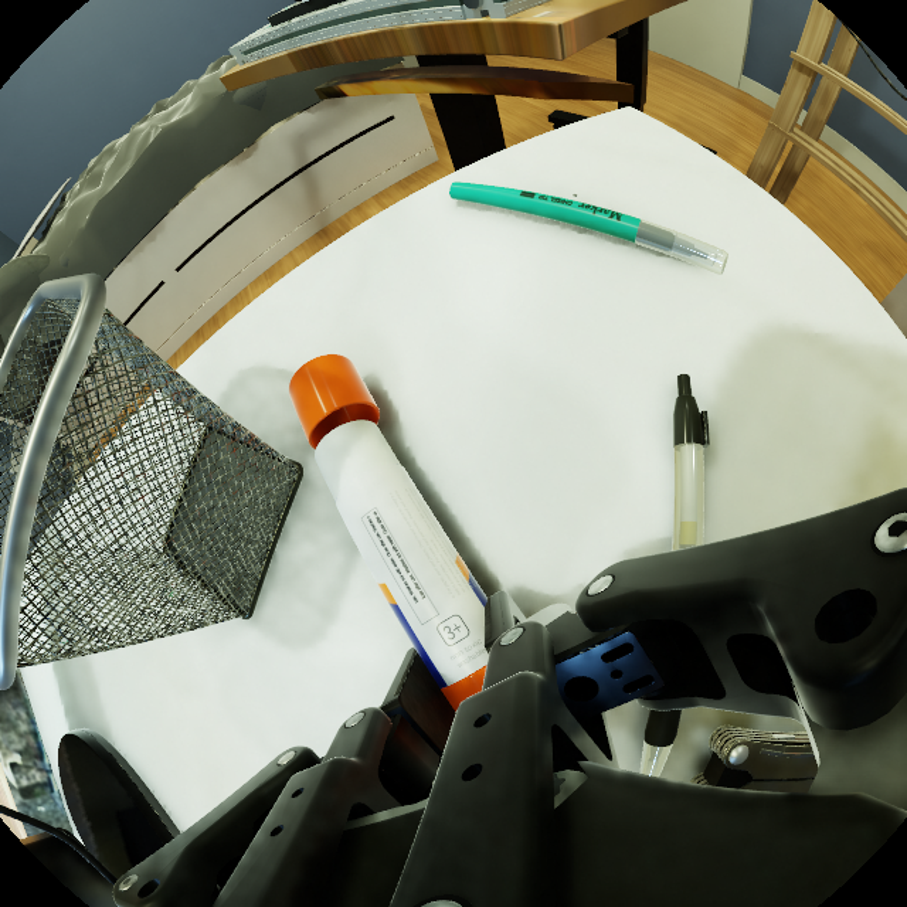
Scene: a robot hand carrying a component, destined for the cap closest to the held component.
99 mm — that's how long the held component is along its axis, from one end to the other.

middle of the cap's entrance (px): (345, 428)
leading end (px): (347, 445)
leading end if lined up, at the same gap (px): (350, 439)
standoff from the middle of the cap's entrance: 5.0 mm
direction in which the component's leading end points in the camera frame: [-0.52, -0.75, 0.40]
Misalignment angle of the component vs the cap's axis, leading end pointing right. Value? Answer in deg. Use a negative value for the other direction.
-2
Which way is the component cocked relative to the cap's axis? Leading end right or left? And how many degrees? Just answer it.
left, 2°
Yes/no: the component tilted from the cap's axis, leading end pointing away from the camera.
yes
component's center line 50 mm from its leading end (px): (417, 569)
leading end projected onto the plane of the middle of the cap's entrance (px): (342, 434)
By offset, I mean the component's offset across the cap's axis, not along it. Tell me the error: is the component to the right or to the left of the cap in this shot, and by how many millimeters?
To the left, 1.8 millimeters
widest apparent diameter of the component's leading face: 70 px
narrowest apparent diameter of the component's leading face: 38 px
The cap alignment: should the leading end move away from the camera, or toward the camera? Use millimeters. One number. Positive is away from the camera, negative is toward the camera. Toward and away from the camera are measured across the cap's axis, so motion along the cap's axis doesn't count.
-2.3
